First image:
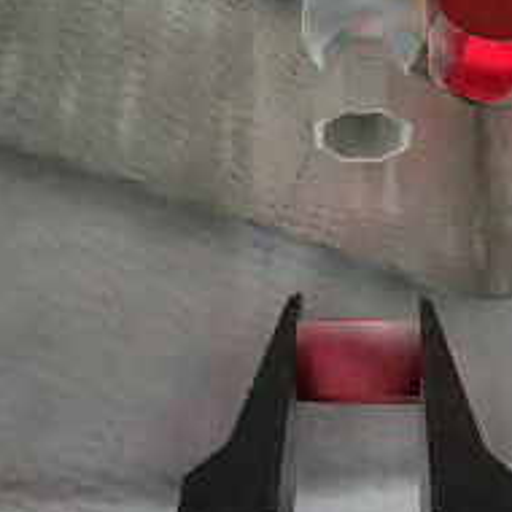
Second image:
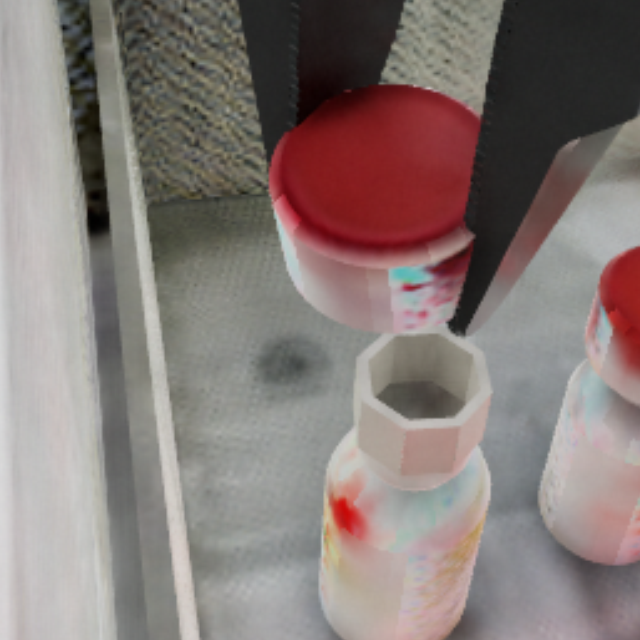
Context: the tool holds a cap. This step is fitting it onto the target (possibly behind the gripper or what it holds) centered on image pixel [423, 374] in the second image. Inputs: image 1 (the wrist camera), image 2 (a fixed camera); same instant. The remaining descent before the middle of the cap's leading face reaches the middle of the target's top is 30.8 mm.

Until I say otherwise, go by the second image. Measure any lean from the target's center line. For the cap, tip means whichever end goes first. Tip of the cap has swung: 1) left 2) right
2
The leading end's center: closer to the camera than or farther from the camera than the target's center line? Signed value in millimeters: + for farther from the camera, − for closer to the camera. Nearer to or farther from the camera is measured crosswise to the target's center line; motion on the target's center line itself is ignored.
-8.4
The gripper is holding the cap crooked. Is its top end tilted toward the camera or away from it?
toward
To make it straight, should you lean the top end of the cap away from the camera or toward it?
away
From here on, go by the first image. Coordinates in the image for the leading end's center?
(359, 323)
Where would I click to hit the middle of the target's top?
(361, 136)
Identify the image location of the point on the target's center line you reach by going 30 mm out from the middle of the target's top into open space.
(359, 299)
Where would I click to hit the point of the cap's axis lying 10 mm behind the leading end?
(358, 383)
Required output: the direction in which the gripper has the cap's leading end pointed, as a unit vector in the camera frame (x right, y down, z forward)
[0.01, -0.98, 0.18]
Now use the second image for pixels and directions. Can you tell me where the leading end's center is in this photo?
(395, 242)
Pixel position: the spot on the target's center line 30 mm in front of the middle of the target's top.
(449, 201)
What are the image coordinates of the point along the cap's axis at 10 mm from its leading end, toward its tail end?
(390, 181)
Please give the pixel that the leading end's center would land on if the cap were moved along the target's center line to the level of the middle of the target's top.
(375, 422)
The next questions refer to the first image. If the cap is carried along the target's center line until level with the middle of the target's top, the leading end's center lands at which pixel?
(361, 166)
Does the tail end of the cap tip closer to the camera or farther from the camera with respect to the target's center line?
farther
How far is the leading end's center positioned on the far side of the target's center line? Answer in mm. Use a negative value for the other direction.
+9.9
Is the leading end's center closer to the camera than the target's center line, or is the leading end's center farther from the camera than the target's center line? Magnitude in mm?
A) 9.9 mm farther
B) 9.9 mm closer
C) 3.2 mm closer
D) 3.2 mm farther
A
